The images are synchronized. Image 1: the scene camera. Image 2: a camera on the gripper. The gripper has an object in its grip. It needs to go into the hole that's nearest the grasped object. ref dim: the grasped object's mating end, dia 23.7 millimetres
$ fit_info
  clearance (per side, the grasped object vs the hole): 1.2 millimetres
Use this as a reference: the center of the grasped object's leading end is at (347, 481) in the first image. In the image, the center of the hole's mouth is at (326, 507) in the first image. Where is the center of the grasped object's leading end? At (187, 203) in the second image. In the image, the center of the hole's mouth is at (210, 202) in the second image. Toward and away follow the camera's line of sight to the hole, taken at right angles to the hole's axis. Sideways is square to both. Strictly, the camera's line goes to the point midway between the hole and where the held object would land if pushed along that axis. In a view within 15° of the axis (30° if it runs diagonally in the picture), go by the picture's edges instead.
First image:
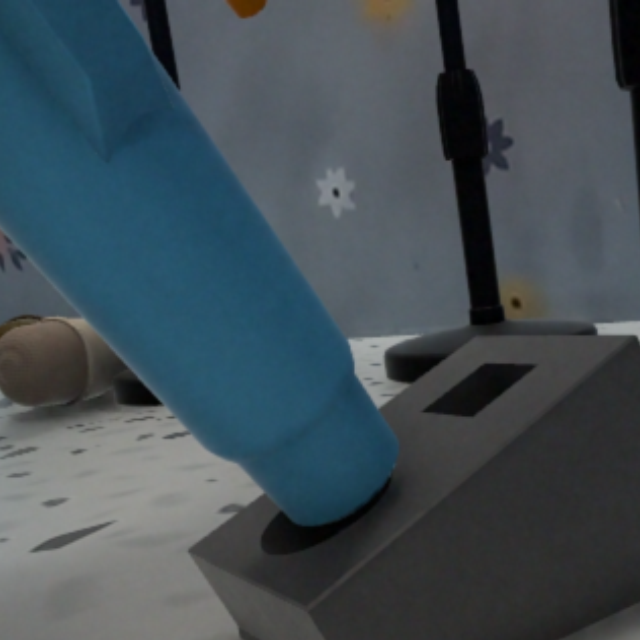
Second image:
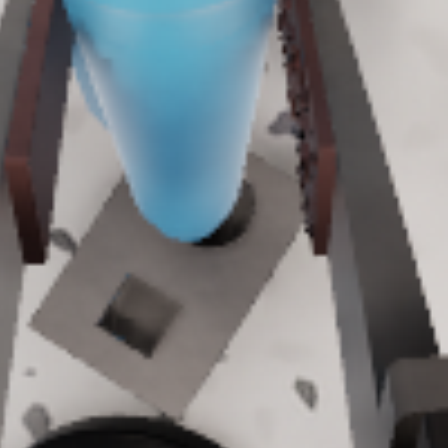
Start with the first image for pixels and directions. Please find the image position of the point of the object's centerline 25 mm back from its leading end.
(264, 376)

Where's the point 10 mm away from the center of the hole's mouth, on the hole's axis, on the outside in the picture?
(298, 461)

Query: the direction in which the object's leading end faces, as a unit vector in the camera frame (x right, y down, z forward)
[0.46, 0.74, 0.49]

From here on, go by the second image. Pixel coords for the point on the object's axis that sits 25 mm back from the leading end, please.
(185, 179)

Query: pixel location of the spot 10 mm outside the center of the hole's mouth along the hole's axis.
(210, 200)

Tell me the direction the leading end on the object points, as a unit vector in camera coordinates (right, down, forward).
[0.07, 0.40, 0.92]

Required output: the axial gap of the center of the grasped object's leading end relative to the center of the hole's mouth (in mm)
3.6 mm

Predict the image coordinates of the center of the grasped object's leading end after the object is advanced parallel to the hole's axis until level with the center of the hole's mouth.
(187, 204)

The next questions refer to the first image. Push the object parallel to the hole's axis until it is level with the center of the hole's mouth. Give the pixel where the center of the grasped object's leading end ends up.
(357, 498)

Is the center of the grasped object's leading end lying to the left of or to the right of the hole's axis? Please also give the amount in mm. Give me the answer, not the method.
Right, 5.5 mm

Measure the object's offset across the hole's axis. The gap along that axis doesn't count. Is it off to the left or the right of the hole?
right

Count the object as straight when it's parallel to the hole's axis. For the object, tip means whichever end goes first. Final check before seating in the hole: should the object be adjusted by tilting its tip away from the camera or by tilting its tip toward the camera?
It should be adjusted by tilting its tip 9° toward the camera.

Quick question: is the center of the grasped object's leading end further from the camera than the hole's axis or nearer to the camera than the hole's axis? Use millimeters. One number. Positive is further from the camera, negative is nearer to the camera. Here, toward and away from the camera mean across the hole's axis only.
-3.9

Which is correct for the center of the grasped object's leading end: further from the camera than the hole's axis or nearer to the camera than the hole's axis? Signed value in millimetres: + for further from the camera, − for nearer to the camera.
-3.9

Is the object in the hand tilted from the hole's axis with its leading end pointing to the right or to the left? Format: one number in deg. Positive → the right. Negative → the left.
7

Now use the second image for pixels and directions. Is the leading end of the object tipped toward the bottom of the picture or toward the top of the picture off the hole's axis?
Down

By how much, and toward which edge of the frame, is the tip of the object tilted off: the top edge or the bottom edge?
11° toward the bottom edge
